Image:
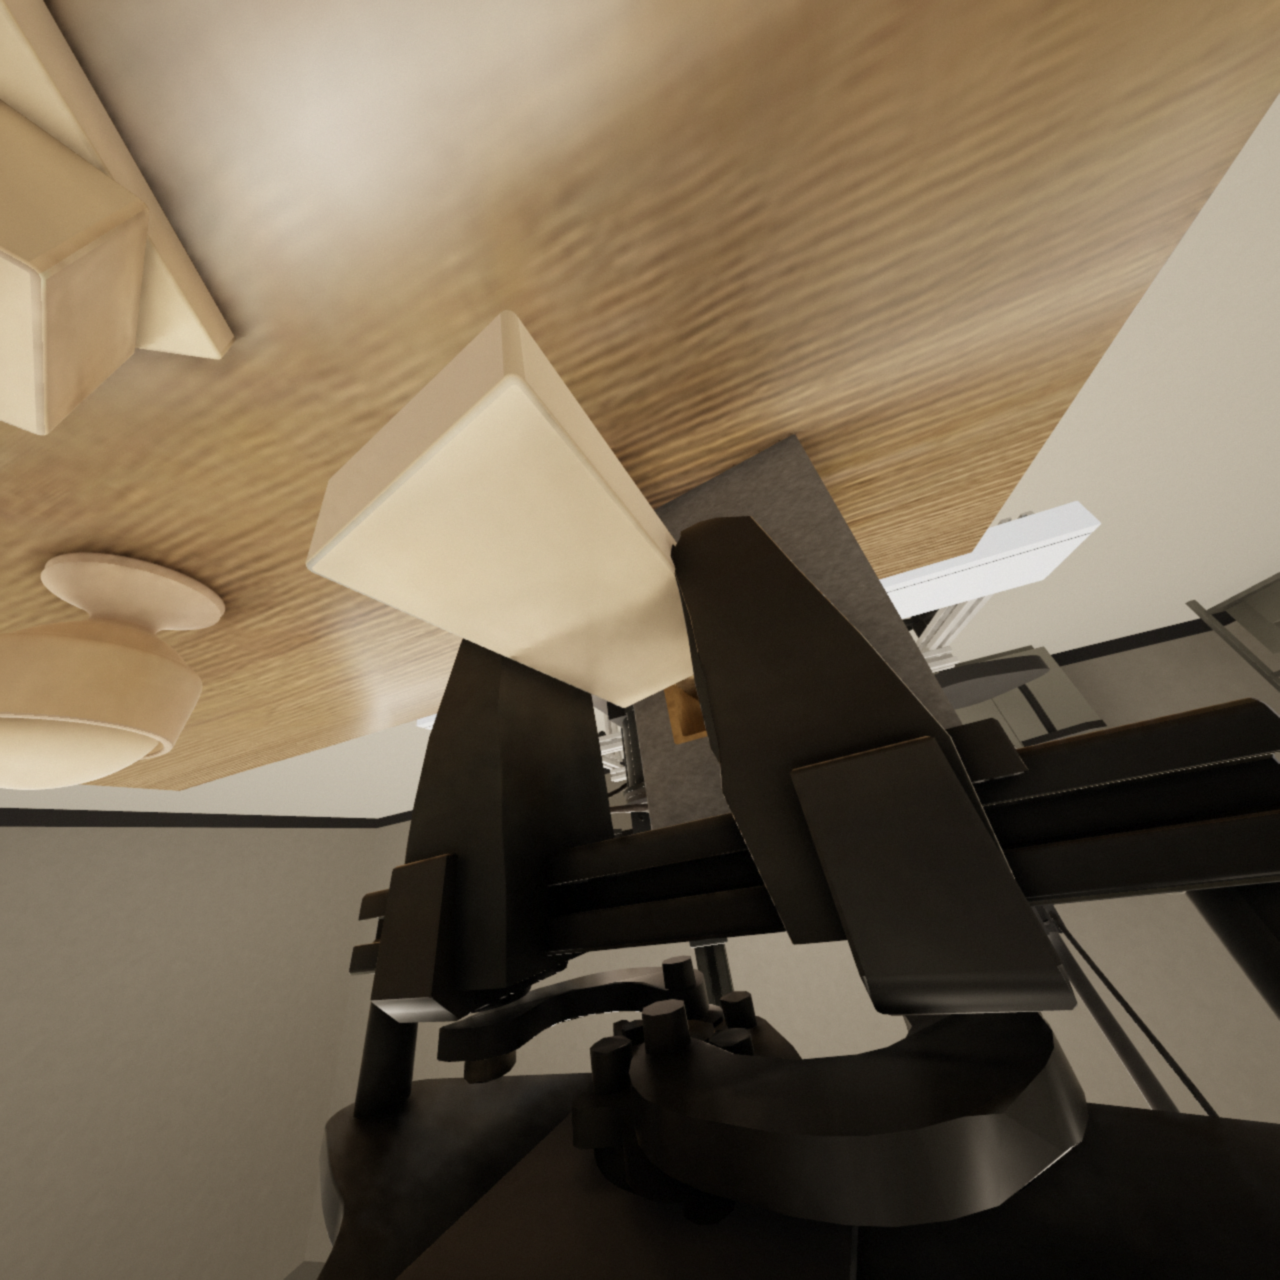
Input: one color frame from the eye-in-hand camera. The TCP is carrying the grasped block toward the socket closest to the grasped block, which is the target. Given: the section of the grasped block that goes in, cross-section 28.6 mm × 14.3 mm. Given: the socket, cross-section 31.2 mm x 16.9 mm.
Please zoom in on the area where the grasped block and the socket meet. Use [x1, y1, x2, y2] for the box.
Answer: [290, 310, 930, 950]
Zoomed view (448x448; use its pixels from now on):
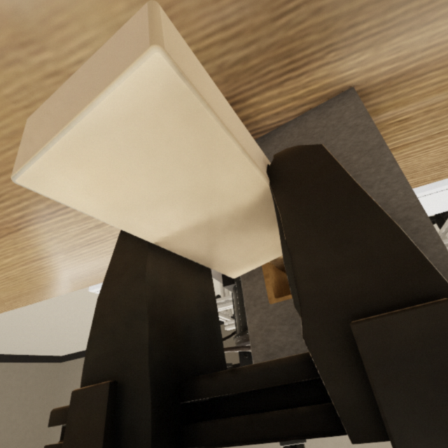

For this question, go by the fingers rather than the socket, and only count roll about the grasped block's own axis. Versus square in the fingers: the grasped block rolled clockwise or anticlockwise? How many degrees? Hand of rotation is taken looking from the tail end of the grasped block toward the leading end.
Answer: anticlockwise, 7°

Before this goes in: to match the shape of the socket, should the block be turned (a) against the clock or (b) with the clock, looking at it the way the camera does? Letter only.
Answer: b

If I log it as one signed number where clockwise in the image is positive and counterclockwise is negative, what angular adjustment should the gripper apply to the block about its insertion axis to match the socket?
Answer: 8°

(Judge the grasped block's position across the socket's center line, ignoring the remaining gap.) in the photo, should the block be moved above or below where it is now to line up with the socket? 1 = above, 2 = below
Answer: 2

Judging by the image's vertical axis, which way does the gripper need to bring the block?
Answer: Down

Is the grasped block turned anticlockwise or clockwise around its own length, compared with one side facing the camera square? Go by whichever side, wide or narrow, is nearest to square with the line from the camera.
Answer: clockwise
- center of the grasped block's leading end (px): (266, 241)
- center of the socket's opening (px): (306, 268)
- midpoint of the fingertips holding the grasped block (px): (228, 202)
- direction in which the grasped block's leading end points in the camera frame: [0.48, 0.37, 0.80]

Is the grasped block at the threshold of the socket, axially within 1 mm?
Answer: no
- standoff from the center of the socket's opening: 29 mm
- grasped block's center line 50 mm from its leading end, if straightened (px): (139, 141)
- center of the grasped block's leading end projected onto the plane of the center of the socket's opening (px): (297, 266)
